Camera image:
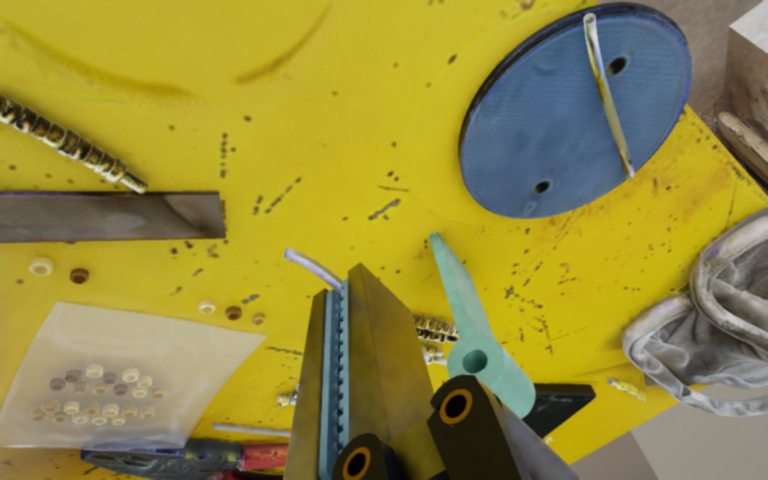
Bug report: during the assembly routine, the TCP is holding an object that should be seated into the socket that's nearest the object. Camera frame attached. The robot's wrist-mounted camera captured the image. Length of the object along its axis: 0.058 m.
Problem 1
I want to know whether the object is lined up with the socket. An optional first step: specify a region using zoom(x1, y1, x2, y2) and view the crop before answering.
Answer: zoom(390, 350, 500, 460)
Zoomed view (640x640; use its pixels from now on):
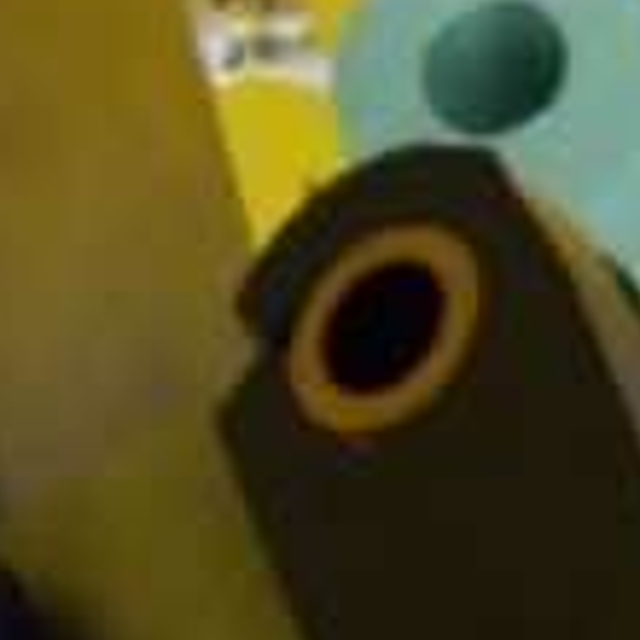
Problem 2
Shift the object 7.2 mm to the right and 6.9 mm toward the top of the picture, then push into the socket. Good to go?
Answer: No. Tilt the object's rear end 16° to the right and 15° toward the bottom of the picture, pivoting on its leading end. Then make that move, and slide it straight in.
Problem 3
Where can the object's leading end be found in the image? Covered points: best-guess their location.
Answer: (217, 55)
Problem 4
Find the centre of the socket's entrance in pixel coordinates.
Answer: (494, 67)
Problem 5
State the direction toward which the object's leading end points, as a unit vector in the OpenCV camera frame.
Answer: [0.67, 0.61, 0.43]
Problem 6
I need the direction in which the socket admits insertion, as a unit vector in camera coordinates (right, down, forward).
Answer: [0.46, 0.50, 0.73]
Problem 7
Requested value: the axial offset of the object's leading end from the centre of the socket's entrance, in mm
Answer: 25.0
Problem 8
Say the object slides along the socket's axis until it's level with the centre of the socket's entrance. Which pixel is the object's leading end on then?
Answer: (388, 199)
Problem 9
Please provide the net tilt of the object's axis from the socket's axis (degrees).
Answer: 22
